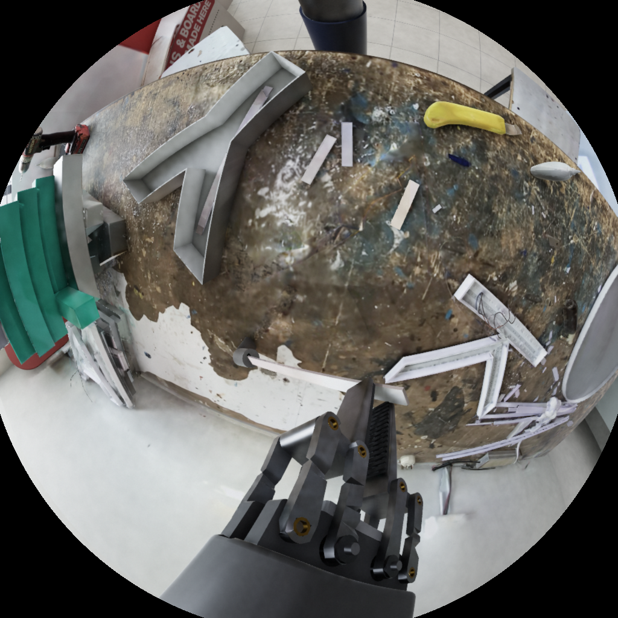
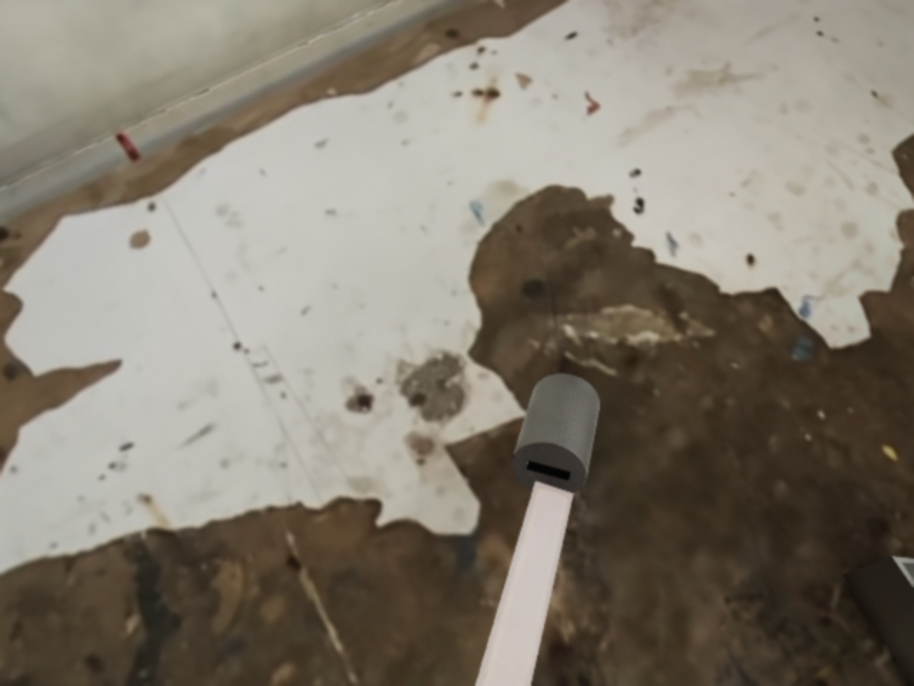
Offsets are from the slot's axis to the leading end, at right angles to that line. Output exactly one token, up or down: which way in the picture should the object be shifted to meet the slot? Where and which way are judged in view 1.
up
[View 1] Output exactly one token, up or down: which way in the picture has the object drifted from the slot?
down
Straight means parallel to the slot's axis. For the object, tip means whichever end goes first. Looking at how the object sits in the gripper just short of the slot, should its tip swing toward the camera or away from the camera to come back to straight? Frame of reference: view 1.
Its tip should swing 2° toward the camera.
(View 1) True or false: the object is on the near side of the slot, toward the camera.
True
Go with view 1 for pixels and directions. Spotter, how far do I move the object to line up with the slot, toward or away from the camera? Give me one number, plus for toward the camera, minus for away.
-7.8 mm
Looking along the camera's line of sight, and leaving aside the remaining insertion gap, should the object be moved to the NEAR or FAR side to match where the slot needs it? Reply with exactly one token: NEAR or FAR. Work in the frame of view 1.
FAR
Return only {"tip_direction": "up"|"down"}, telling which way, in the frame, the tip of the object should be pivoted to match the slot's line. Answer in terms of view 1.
{"tip_direction": "down"}
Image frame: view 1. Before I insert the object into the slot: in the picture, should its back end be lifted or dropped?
Lifted
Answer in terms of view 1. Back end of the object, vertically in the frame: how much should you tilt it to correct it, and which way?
3°, up
